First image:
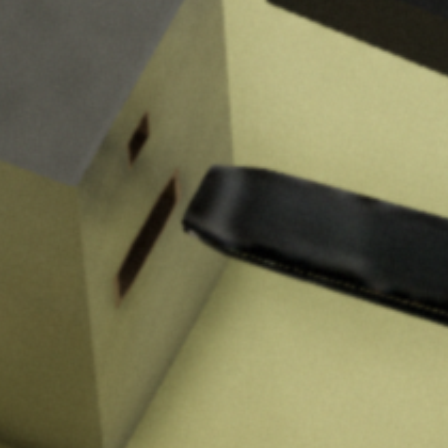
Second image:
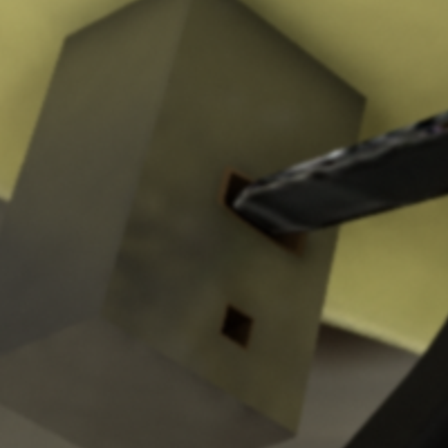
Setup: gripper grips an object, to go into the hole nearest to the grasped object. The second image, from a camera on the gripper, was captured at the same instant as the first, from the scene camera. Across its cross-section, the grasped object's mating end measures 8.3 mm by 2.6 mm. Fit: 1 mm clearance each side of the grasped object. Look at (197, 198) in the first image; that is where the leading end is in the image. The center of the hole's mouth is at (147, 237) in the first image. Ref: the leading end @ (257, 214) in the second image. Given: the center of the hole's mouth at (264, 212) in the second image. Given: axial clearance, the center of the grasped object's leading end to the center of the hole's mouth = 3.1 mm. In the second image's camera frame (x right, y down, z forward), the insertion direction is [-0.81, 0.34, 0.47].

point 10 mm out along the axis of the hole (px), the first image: (262, 280)
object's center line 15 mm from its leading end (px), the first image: (369, 248)
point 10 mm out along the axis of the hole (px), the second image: (334, 182)
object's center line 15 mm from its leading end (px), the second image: (361, 182)
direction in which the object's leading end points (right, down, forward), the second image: [-0.80, 0.25, 0.55]
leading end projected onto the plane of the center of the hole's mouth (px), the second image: (235, 223)
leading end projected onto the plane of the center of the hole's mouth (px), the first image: (162, 185)
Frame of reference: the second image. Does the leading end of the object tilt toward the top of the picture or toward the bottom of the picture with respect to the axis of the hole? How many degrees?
4° up
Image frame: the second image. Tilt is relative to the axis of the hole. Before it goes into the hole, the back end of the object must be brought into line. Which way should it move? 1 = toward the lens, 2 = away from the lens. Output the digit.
2
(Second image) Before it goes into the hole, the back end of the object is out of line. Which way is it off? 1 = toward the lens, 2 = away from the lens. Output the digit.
1
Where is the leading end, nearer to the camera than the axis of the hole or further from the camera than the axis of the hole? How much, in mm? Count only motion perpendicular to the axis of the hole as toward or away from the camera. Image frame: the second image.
4.5 mm nearer
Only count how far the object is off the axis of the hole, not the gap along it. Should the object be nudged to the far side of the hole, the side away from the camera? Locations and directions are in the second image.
Yes
